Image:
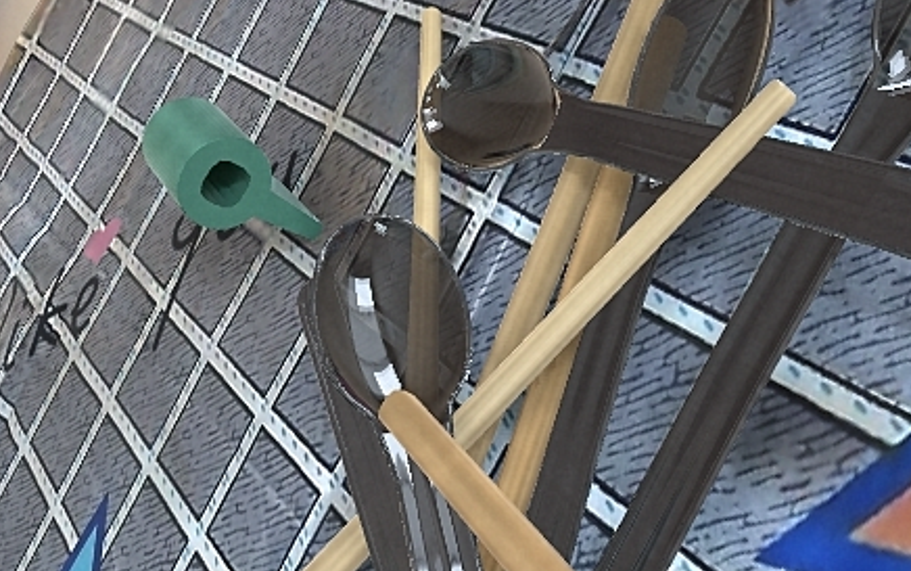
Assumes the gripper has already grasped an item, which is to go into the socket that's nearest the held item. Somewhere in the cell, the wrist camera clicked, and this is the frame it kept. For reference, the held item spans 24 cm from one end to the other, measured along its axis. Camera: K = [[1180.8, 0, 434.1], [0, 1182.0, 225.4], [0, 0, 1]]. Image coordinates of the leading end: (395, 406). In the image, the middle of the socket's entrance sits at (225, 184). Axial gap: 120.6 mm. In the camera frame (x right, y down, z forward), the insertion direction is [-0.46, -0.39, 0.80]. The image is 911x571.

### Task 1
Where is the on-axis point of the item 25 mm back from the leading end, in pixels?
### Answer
(453, 472)
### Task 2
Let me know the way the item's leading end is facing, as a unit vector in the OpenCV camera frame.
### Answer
[-0.43, -0.33, 0.84]
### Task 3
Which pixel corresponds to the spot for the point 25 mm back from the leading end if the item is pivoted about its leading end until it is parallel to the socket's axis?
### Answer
(457, 479)
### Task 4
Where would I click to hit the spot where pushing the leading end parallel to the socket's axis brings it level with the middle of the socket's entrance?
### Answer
(206, 180)
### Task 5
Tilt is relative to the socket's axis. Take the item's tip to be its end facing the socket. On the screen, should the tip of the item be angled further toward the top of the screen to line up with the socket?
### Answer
Yes
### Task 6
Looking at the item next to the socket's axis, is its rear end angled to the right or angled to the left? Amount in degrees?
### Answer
2° left
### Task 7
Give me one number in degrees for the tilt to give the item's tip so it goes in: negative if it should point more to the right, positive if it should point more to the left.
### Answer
+2°
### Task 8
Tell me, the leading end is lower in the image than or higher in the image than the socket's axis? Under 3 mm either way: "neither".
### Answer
neither
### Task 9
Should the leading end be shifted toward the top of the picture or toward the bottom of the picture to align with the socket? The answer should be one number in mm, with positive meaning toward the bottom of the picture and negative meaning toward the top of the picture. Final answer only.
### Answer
2.3
